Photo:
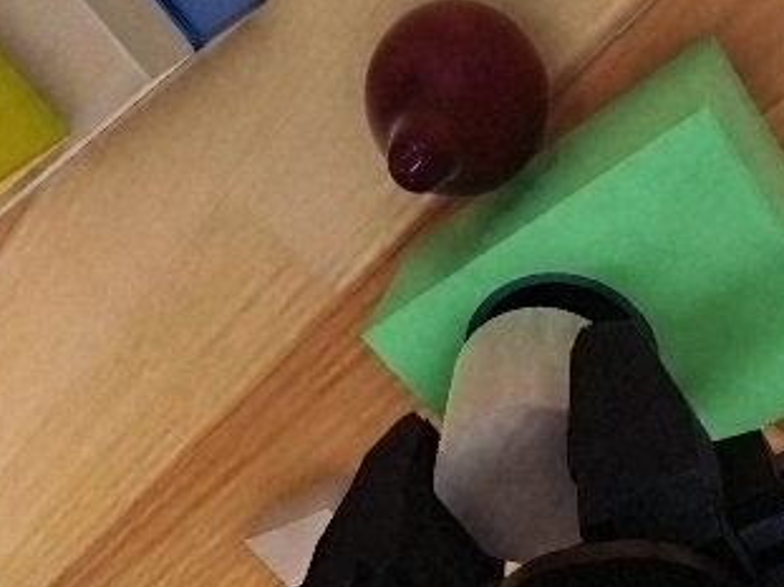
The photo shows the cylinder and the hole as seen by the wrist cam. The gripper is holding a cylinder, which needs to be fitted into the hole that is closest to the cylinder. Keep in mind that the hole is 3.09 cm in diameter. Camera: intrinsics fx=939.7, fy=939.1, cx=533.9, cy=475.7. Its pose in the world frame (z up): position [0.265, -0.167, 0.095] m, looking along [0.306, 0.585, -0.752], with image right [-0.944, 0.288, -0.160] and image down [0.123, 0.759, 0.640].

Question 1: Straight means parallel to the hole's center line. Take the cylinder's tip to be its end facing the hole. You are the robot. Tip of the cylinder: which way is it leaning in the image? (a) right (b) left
b

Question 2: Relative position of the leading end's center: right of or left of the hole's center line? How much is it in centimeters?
Left, 0.2 cm

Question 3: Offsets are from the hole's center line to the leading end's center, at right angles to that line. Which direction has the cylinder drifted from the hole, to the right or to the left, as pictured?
It has drifted to the left.

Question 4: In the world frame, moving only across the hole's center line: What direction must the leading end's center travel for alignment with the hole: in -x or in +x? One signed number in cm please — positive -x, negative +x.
0.2

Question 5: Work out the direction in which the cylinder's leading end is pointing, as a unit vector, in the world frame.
[0.14, 0.03, -0.99]

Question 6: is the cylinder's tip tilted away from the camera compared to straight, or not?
yes

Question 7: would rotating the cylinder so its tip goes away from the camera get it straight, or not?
no

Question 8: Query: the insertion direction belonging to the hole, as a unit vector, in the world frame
[0.00, 0.00, -1.00]

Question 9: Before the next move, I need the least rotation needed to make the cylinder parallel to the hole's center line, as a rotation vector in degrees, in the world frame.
[-2, 8, 0]
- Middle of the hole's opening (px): [560, 361]
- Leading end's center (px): [539, 383]
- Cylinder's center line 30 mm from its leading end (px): [534, 490]
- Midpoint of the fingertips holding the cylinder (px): [537, 427]
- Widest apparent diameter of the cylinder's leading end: 173 px
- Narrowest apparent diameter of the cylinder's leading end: 148 px
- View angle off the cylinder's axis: 30.8°
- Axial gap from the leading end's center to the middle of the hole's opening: 0.7 cm
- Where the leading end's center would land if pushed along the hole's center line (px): [546, 359]
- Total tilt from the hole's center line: 8.4°
